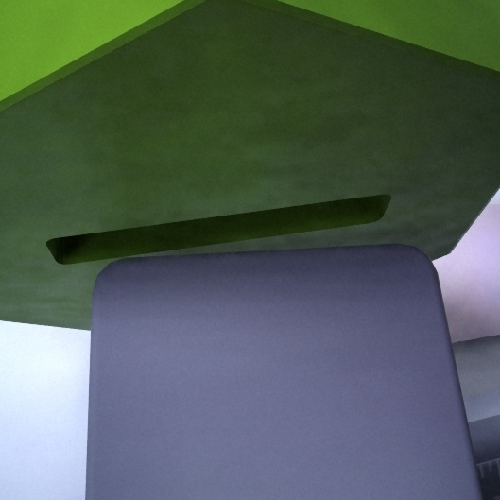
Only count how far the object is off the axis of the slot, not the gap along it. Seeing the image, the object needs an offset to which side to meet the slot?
The left
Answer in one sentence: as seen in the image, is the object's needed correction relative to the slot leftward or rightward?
Its needed correction is leftward.
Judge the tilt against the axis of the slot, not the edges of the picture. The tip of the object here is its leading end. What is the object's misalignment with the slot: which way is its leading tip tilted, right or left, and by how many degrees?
Right, 5 degrees
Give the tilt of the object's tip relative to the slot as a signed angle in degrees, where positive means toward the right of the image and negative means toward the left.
+5°
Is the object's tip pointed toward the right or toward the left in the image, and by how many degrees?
Toward the right, 5°
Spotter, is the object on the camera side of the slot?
No
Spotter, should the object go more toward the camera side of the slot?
Yes
